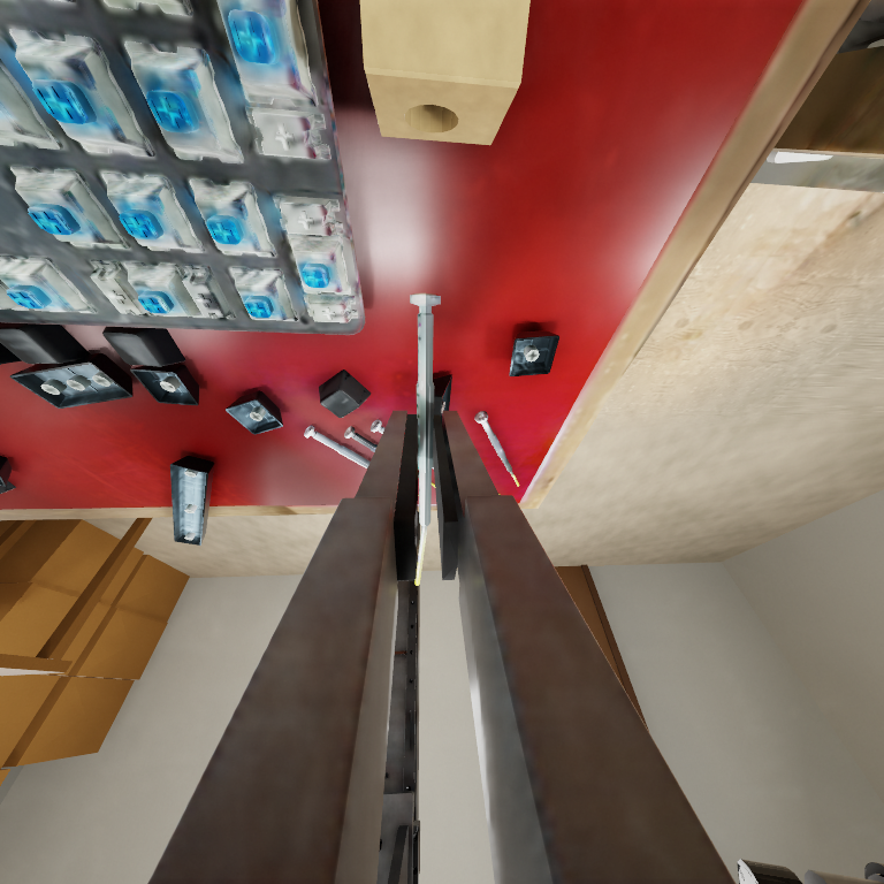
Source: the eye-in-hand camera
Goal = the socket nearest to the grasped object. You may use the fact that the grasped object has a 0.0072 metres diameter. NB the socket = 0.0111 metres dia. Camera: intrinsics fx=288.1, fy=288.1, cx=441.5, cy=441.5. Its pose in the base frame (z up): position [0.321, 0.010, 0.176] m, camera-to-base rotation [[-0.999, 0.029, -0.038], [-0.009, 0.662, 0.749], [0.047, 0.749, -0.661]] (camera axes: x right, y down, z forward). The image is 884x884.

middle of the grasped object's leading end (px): (425, 293)
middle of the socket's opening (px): (431, 119)
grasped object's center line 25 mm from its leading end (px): (423, 399)
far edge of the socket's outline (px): (431, 132)
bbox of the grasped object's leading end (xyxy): [410, 292, 440, 294]
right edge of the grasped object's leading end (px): (441, 294)
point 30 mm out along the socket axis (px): (429, 285)
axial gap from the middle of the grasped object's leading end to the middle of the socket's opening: 31.7 mm
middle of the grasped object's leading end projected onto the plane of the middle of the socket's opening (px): (427, 93)
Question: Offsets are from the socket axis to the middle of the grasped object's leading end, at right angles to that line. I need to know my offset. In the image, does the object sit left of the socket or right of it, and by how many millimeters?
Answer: Left of it, 0.8 mm
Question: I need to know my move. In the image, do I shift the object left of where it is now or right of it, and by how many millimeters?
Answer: Right of it, 0.8 mm
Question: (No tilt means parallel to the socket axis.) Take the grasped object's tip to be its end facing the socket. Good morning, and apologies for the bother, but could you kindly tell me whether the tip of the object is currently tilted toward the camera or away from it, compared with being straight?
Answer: Away
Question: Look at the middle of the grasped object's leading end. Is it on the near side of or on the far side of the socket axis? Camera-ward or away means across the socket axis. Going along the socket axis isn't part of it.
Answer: near side
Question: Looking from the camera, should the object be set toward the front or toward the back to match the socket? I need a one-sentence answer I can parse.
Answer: It should be set toward the back.
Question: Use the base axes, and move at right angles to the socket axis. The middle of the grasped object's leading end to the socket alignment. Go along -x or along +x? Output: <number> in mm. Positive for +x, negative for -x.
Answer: -0.9
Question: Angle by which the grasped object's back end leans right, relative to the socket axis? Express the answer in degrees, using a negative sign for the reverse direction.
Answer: 0
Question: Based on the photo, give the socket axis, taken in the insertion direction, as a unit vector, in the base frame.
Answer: [-0.05, -0.93, -0.35]
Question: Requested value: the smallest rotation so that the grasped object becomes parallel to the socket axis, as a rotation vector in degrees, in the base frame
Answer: [-3, 0, 0]
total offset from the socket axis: 8.9 mm
